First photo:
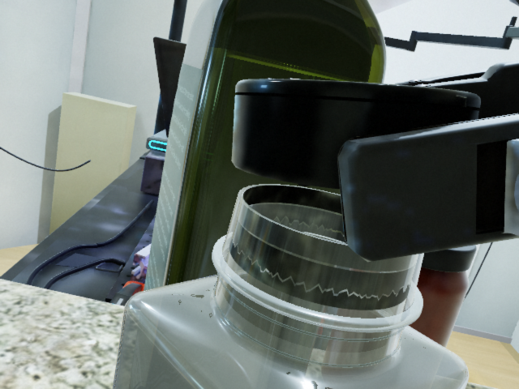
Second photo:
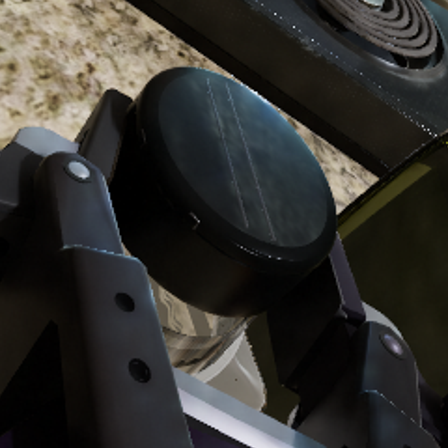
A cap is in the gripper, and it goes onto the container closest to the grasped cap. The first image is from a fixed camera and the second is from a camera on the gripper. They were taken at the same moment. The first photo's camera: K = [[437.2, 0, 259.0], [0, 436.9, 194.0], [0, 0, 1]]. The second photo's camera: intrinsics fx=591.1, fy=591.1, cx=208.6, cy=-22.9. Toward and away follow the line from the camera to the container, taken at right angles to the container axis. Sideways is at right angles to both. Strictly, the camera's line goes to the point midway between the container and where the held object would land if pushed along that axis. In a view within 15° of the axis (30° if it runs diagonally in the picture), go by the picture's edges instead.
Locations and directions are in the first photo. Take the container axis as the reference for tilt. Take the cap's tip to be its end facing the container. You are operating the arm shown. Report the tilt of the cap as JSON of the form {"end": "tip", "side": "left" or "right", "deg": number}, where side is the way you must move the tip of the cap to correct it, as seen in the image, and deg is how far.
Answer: {"end": "tip", "side": "left", "deg": 9}
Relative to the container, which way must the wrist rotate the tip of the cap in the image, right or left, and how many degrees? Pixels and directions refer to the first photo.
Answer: Left, 9 degrees
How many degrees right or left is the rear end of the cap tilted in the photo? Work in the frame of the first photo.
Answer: 9° left.
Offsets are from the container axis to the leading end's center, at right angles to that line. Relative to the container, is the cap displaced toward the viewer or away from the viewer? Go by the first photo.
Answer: Toward the viewer
